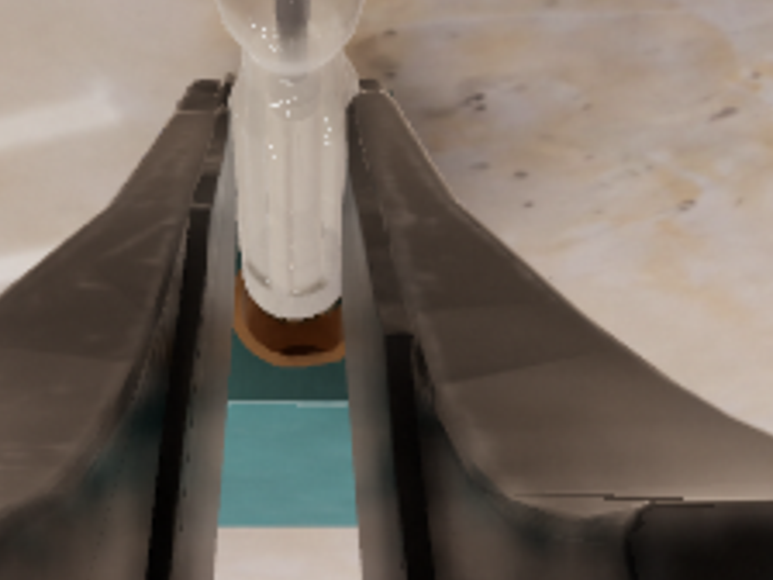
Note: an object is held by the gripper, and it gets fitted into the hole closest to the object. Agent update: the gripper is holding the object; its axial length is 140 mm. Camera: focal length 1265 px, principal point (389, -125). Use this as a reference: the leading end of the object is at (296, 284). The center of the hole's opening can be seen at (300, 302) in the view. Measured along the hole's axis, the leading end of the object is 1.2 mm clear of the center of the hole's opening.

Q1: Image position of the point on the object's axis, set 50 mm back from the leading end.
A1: (294, 102)

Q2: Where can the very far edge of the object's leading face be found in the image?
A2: (295, 240)

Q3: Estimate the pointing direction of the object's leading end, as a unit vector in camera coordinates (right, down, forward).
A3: [-0.05, 0.64, 0.77]

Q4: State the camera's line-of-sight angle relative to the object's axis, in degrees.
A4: 22 degrees

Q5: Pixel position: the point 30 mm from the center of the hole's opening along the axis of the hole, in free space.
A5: (296, 187)

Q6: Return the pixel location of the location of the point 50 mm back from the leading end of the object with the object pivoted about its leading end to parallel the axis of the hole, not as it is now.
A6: (289, 69)

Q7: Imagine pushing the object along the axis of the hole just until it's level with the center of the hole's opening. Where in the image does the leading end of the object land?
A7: (296, 288)

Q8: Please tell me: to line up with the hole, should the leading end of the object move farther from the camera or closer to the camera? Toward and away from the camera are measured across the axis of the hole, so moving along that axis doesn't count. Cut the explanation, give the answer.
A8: Closer

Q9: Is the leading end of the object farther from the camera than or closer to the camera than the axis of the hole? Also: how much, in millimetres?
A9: Farther, 2.1 mm

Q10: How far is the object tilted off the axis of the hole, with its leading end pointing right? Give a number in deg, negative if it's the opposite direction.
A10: 0

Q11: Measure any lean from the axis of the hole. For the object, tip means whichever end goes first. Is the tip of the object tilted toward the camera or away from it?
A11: away

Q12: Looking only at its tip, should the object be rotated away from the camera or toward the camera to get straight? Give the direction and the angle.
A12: Toward the camera, 5°

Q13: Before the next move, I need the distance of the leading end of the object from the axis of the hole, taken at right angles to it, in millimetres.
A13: 2.1 mm
